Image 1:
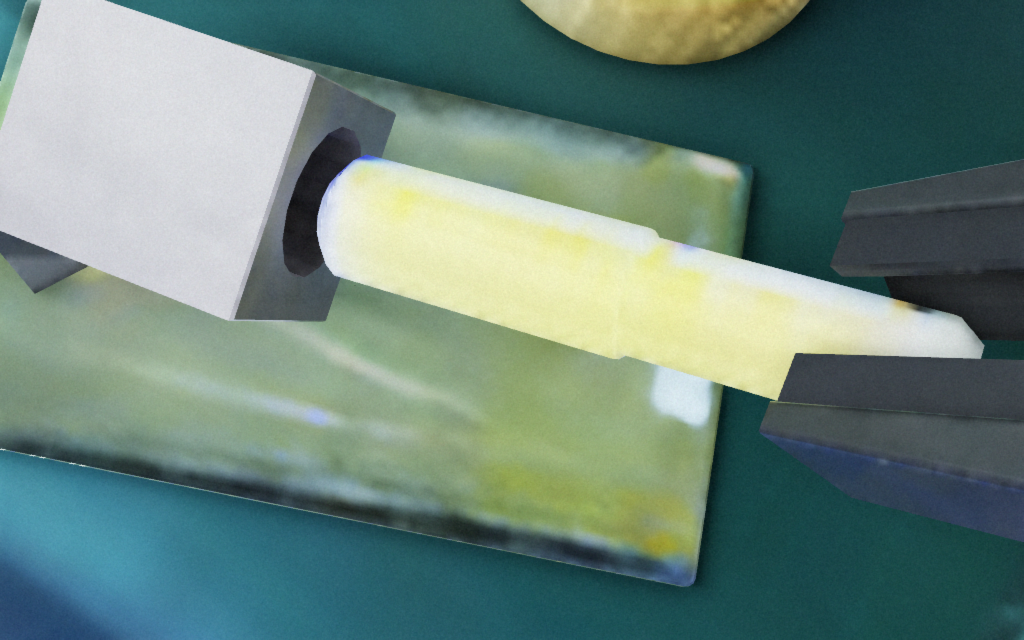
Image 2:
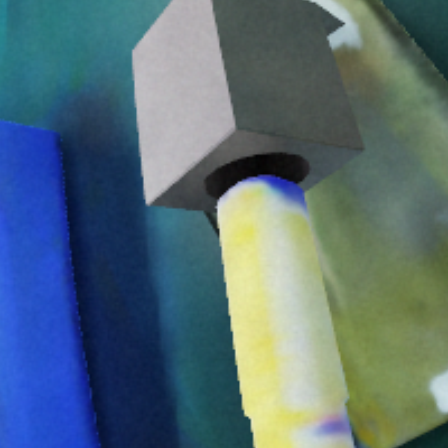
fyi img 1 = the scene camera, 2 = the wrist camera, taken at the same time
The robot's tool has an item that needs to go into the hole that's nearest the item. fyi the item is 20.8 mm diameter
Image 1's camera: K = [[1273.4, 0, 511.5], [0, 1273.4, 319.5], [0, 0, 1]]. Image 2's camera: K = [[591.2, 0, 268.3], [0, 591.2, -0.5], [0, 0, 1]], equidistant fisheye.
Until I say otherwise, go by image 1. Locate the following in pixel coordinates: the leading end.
(340,212)

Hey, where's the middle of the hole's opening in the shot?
(323,203)

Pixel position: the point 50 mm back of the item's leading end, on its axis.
(615,289)

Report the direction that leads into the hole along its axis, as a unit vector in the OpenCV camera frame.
[-0.91, -0.34, 0.22]

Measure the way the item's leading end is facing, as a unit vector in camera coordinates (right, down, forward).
[-0.90, -0.27, 0.34]

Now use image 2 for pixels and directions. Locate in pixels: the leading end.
(259,192)

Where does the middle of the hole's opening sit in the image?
(257,178)

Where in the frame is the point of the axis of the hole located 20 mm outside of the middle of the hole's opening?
(274,254)

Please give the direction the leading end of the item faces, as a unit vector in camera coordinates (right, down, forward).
[-0.15, -0.65, 0.75]

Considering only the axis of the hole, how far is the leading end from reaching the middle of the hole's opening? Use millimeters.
3.4 mm

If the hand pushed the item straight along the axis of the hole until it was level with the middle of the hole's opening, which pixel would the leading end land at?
(256,179)

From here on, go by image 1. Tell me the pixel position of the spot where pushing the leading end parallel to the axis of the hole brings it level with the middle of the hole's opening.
(323,205)

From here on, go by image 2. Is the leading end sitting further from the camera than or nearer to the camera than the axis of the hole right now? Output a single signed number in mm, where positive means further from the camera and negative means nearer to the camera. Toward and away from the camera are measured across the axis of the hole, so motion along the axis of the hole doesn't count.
0.5

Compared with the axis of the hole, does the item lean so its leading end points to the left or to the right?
Right

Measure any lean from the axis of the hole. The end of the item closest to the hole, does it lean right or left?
It leans right.

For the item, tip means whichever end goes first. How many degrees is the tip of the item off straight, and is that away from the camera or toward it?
8°, away from the camera

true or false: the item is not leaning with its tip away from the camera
false

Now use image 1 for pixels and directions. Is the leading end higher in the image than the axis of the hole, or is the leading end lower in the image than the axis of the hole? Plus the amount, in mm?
Lower, 0.5 mm

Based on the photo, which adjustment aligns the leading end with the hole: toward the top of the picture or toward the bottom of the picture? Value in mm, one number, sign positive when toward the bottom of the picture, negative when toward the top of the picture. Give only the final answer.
-0.5

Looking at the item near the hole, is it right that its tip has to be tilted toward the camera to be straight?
Yes

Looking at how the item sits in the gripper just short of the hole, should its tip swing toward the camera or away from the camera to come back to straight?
Its tip should swing 7° toward the camera.
